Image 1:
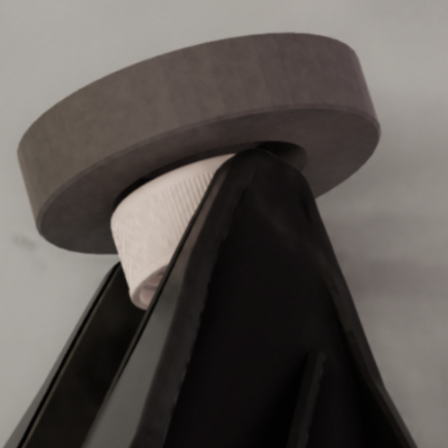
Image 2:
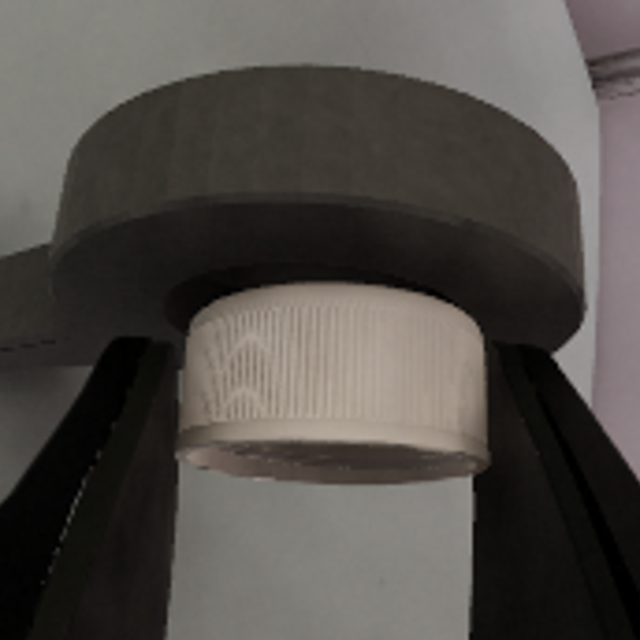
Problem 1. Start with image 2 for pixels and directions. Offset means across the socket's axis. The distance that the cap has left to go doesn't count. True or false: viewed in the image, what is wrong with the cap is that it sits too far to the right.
True

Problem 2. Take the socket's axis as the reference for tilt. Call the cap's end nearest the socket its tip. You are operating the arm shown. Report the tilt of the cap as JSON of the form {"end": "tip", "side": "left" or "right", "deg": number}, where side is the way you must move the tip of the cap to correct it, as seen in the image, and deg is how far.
{"end": "tip", "side": "right", "deg": 1.7}

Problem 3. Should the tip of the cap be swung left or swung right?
It should be swung right.

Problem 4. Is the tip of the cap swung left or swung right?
It's swung left.

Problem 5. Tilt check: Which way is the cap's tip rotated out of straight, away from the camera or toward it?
The tip is rotated 1.7° toward the camera.

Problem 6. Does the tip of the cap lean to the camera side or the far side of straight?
It leans to the camera side, by 1.7°.

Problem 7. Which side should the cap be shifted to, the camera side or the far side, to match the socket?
The far side, 4.6 mm.

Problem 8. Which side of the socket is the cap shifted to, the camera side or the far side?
The camera side, 4.6 mm.

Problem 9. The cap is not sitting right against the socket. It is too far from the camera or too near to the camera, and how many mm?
Too near to the camera, by 4.6 mm.
